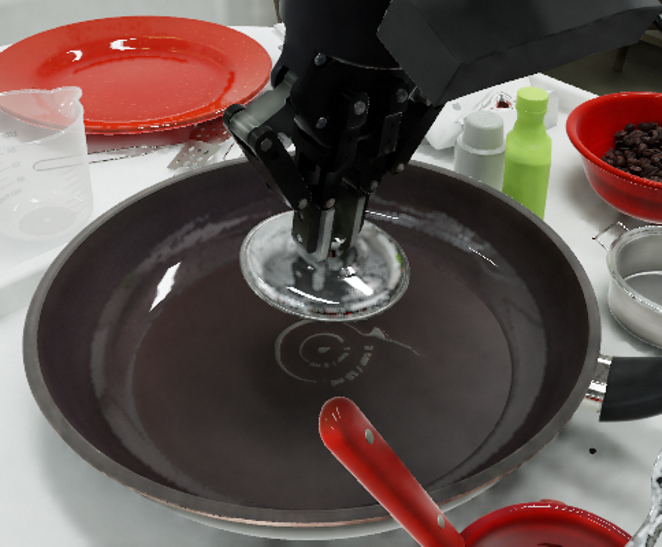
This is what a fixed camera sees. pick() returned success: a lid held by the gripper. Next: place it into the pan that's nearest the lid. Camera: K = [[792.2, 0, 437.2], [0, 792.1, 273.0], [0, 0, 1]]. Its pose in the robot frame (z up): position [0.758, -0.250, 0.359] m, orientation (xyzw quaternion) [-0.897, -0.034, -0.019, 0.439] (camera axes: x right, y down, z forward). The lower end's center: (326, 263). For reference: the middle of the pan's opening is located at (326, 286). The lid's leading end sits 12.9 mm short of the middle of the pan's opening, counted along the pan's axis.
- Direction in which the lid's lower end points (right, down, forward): [-0.21, 0.74, 0.64]
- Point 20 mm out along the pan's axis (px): (325, 258)
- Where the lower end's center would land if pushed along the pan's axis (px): (326, 281)
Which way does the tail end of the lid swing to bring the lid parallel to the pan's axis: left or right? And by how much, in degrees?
Left, 8°
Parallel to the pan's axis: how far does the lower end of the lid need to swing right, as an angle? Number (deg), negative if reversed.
8
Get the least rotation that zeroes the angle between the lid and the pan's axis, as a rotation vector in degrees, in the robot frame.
[-3, -9, 0]
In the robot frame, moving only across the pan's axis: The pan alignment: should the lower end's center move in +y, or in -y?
-y
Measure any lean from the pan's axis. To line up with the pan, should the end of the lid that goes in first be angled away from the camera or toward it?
toward
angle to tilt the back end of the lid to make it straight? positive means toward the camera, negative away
-4°
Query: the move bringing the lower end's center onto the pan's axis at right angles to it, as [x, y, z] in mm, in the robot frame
[0.5, -4.5, 0.0]
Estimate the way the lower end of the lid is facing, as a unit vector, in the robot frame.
[-0.15, 0.04, -0.99]
